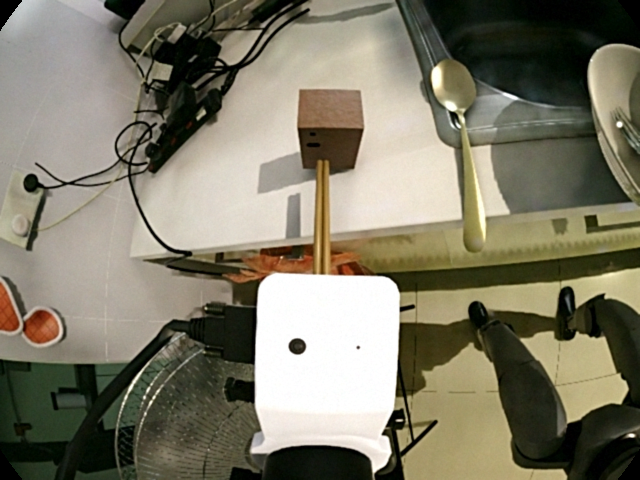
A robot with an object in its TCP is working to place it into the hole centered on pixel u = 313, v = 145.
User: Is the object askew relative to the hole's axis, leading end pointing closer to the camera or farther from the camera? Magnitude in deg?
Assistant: closer, 1 degree

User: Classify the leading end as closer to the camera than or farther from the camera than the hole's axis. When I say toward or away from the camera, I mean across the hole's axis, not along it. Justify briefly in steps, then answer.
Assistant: Leading end at (322, 161), hole at (313, 145)
Gap along the axis ≈ 10.8 mm
Pushed straight in, it lands at (322, 150)
Its miss has a component of 5.8 px farther from the camera
Scale that way ≈ 0.6 px/mm
Offset = 5.8 / 0.6 = 9.7 mm
Final answer: farther

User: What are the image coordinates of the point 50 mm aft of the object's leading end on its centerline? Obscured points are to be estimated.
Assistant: (322, 216)

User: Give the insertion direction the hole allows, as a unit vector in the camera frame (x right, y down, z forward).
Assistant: [0.00, -0.98, 0.21]

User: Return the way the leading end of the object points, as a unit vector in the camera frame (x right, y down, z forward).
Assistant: [0.01, -0.98, 0.19]

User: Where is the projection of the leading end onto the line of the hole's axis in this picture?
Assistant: (313, 155)

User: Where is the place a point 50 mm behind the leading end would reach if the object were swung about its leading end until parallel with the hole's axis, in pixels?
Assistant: (322, 215)
